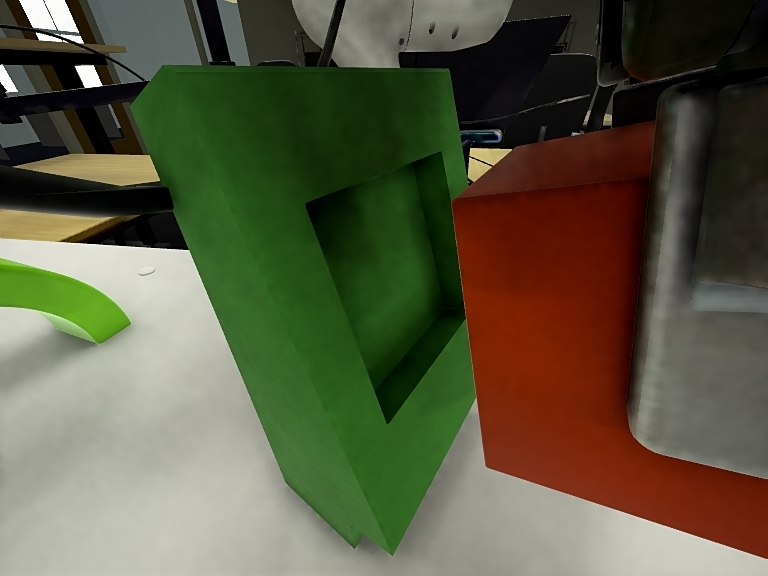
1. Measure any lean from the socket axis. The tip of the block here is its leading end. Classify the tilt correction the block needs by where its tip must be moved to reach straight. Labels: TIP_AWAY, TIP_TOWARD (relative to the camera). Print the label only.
TIP_AWAY

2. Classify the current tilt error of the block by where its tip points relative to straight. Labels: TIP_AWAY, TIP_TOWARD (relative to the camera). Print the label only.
TIP_TOWARD

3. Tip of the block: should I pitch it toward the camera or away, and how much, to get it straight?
Away, 8°

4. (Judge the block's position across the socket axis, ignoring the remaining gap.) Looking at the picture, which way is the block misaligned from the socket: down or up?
Down

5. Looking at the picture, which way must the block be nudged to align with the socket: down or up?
Up
